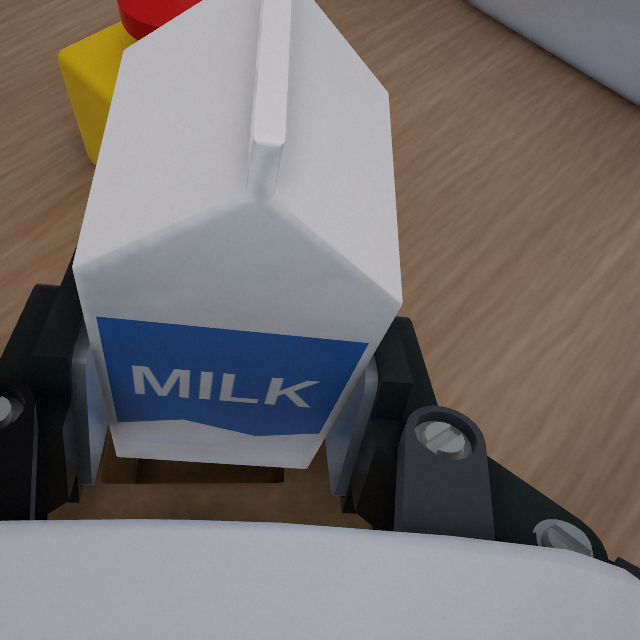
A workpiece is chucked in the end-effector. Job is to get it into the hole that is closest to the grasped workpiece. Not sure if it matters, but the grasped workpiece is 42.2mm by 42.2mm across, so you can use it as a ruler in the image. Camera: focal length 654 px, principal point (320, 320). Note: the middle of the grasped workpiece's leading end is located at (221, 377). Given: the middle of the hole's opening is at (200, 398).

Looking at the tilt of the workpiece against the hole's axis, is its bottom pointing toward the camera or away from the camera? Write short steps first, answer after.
Bottom at (221, 377)
50 mm back along its center line: (239, 256)
If it were straight, that would be at (204, 246)
The difference has a component of 13.0 px toward the camera
At about 4.67 px/mm, that's 13.0 / 4.67 = 2.8 mm
Its rear end leans asin(2.8 / 50) = 3° that way, so its bottom points away from the camera
Answer: Away

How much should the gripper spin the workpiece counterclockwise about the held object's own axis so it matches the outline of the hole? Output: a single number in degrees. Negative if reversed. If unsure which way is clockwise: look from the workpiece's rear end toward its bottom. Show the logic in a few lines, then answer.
Across its bottom, its midline runs from (130, 369) to (309, 385)
Matched to the hole, that would run from (129, 372) to (309, 382)
So it's rolled about 2° clockwise
Answer: 2

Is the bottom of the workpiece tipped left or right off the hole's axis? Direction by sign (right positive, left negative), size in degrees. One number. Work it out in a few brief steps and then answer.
Bottom at (221, 377)
50 mm back along its center line: (239, 256)
If it were straight, that would be at (204, 246)
The difference has a component of 33.2 px right
At about 5.88 px/mm, that's 33.2 / 5.88 = 5.6 mm
Its rear end leans asin(5.6 / 50) = 6° that way, so its bottom points left
Answer: -6

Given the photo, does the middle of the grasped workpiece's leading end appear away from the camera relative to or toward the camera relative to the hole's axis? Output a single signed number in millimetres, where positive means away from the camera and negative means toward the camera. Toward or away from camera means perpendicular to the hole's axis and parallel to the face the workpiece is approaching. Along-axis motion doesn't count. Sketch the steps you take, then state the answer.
Bottom at (221, 377), hole at (200, 398)
Gap along the axis ≈ 12.5 mm
Pushed straight in, it lands at (224, 399)
Its miss has a component of 5.5 px toward the camera
Scale that way ≈ 3.6 px/mm
Offset = 5.5 / 3.6 = 1.5 mm
Answer: -1.5
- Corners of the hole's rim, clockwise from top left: (124, 324), (287, 325), (287, 482), (100, 483)
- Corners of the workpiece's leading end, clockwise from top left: (143, 293), (310, 310), (307, 470), (115, 458)
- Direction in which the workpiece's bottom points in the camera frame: [-0.19, 0.49, 0.85]
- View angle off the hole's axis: 25 degrees
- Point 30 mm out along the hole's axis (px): (188, 339)
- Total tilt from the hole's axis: 7 degrees
